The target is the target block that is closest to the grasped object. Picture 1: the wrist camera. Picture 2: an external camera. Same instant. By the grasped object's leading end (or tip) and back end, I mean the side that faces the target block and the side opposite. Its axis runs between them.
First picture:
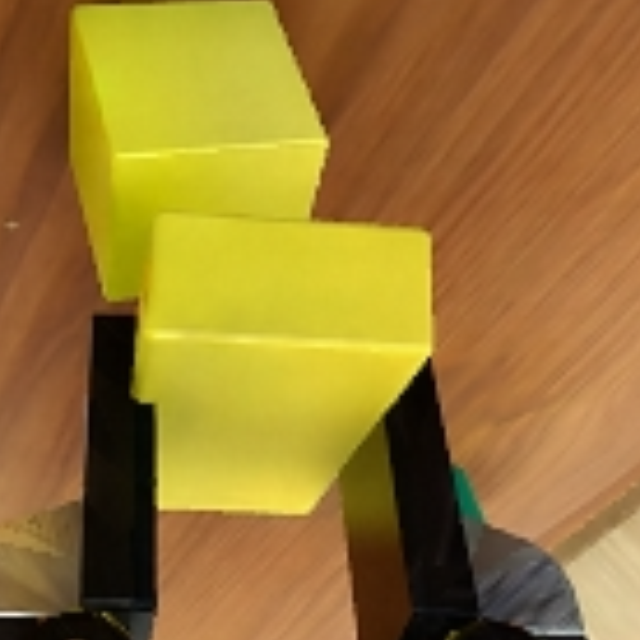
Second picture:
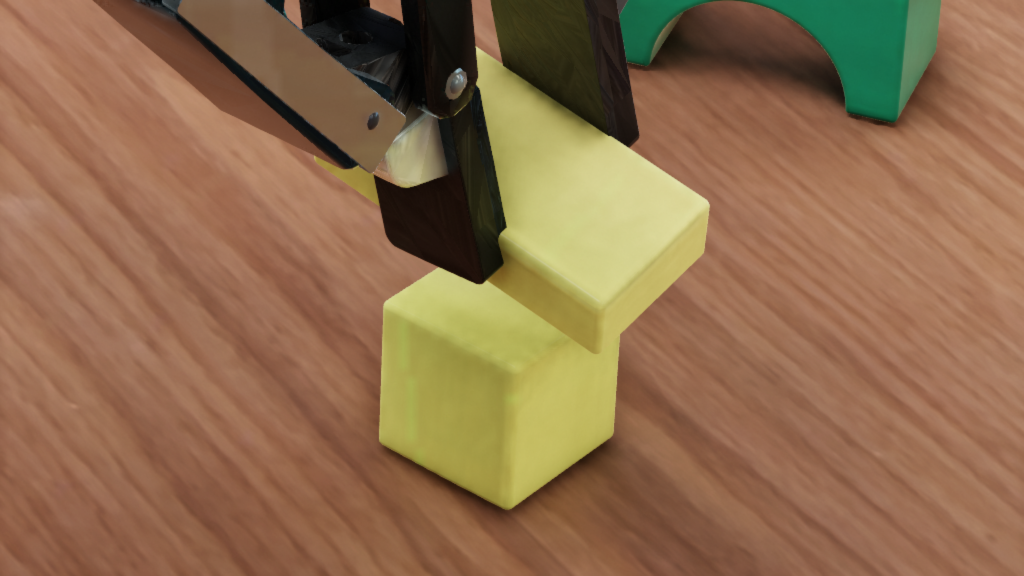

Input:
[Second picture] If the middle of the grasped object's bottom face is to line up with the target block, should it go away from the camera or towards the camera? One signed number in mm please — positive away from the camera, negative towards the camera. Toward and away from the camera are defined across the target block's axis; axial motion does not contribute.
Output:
-0.2

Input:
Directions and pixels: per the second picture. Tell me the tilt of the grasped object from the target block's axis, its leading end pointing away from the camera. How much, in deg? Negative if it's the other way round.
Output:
17

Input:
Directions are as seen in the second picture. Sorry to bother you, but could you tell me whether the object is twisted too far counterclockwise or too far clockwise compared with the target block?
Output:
Counterclockwise

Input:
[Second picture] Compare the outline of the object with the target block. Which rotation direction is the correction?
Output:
Clockwise

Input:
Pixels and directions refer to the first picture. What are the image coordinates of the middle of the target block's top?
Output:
(213, 228)

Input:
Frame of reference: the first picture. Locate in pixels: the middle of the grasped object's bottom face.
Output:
(249, 334)

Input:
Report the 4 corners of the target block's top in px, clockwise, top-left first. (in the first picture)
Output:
(113, 159), (337, 141), (294, 284), (101, 306)

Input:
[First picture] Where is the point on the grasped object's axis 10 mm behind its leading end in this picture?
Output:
(249, 409)

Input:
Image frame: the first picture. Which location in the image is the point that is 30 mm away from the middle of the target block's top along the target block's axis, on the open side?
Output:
(273, 416)

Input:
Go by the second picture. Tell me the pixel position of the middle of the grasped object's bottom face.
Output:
(507, 208)

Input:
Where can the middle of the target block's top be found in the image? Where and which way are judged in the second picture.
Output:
(503, 297)

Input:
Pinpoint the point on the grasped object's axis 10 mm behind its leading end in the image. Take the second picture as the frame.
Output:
(511, 169)

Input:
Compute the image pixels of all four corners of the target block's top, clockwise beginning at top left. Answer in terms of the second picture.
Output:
(379, 299), (492, 227), (627, 296), (515, 371)

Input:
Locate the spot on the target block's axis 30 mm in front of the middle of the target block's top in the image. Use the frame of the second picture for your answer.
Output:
(510, 147)

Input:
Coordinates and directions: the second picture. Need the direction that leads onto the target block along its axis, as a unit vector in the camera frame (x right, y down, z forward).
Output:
[-0.04, 0.81, 0.58]

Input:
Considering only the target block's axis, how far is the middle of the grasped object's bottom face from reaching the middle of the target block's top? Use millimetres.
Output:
17.9 mm

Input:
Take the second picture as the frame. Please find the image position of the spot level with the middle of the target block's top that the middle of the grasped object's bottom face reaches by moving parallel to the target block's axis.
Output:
(503, 297)

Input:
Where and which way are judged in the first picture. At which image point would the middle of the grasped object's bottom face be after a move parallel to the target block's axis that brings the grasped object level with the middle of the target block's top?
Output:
(215, 227)

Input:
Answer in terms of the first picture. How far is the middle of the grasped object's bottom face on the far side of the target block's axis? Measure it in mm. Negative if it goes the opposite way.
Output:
0.0
